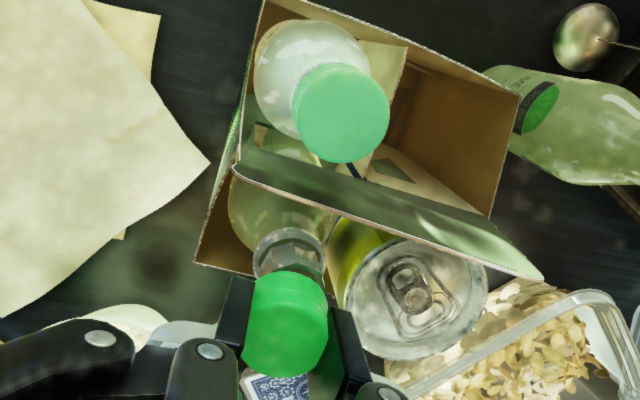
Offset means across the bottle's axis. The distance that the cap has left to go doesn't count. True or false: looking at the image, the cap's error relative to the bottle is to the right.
False
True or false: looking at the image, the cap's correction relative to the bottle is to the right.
True
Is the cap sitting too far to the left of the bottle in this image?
Yes
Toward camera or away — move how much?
2.2 mm toward the camera.
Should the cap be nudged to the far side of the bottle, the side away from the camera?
No
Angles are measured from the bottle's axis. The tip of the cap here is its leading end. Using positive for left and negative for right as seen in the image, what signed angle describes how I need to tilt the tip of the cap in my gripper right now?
6.3°
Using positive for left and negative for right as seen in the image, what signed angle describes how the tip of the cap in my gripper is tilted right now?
-6.3°
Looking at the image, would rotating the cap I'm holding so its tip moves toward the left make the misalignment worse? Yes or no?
No
